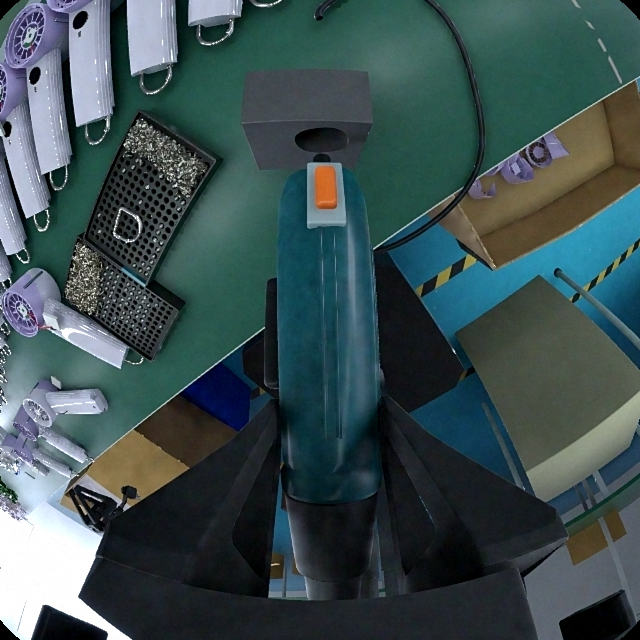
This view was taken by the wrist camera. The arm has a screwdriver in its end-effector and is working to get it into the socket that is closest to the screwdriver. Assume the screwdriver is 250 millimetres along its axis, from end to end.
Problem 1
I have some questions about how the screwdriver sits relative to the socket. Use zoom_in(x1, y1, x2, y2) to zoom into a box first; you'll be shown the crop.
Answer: zoom_in(230, 90, 510, 370)
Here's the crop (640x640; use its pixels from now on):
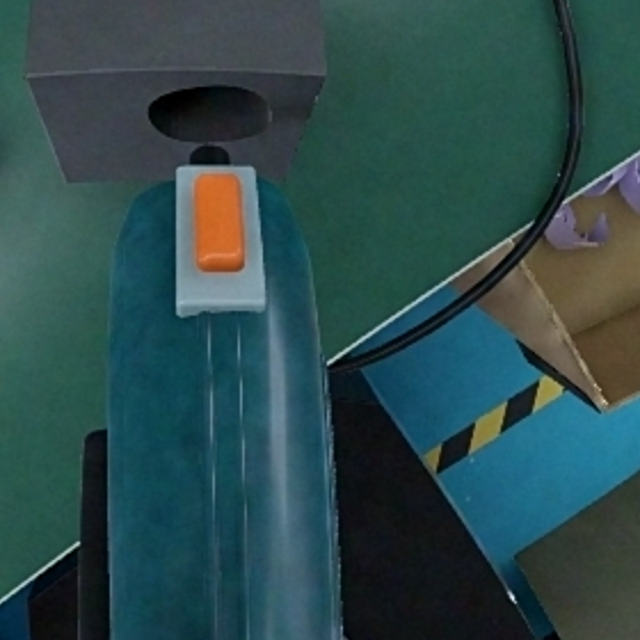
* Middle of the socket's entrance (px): (210, 116)
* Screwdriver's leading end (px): (209, 158)
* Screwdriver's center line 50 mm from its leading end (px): (216, 346)
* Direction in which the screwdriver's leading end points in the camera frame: [-0.02, -0.96, 0.27]
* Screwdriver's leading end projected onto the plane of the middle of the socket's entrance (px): (208, 119)
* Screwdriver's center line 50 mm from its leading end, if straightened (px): (212, 375)

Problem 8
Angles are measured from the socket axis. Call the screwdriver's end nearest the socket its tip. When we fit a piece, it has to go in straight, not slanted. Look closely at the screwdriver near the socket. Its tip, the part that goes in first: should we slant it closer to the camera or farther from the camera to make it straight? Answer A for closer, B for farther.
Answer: A

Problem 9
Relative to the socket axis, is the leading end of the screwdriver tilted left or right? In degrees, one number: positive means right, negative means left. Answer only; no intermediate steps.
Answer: -1

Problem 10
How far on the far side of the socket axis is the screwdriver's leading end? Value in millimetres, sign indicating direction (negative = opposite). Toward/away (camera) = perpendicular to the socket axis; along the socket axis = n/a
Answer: 1.7

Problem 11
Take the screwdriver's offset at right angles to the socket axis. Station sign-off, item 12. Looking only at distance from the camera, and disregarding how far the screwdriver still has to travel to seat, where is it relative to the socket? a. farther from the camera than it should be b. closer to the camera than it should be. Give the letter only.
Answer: a
